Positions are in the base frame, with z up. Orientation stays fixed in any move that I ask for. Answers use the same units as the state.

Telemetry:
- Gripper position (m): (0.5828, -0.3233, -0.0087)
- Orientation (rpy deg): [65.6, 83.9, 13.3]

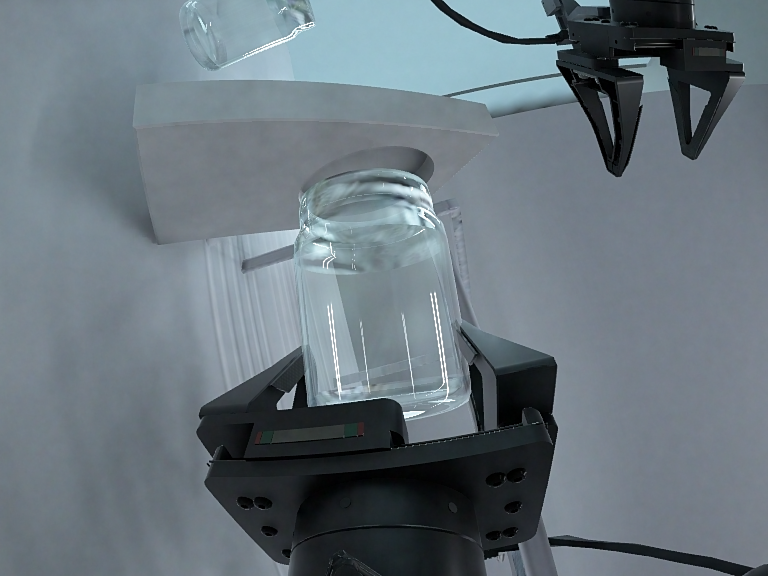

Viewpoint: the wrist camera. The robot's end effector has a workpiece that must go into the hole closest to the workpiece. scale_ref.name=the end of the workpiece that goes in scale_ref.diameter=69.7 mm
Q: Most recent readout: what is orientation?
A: [65.6, 83.9, 13.3]
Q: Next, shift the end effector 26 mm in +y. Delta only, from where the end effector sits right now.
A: (0.0000, 0.0260, 0.0000)
